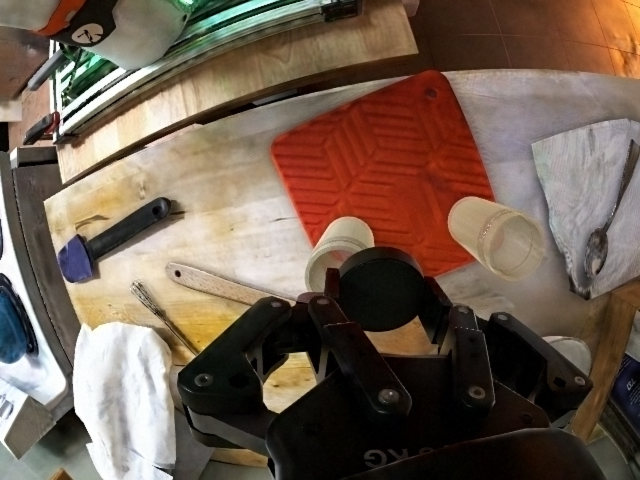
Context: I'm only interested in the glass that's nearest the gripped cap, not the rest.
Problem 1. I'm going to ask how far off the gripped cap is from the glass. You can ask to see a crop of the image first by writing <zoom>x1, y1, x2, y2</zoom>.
<zoom>190, 140, 450, 400</zoom>
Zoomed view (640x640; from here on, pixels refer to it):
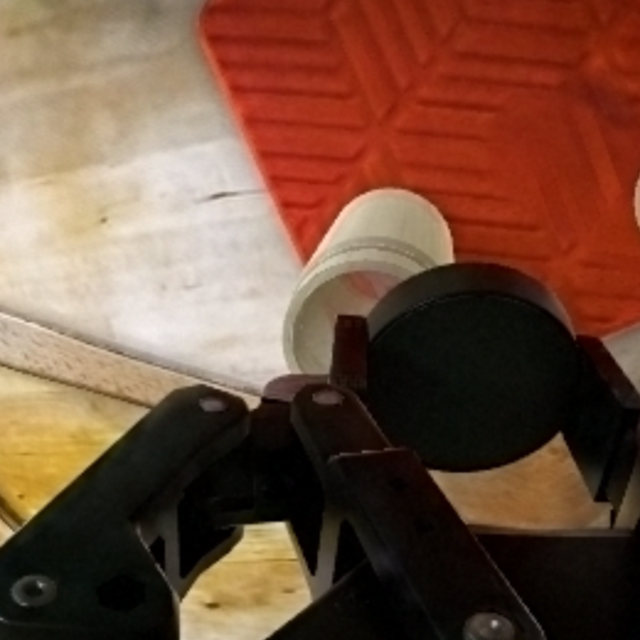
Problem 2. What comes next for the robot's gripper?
Swing the gripped cap's tail end 4.0 deg left and 13.6 deg toward the camera, pivoting on its leading end. Shift the gripped cap 24 mm left and 6 mm away from the camera. Then slide it straight on.
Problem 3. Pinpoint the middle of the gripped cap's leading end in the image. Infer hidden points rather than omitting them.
[465, 358]
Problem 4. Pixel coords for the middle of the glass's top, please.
[367, 343]
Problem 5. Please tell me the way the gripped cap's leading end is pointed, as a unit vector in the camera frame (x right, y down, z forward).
[0.09, -0.46, 0.88]
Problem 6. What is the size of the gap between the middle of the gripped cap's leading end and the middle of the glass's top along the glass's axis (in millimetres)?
18
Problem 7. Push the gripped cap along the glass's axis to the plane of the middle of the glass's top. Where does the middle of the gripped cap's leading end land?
[463, 330]
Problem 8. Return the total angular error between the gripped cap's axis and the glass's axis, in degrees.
14.2
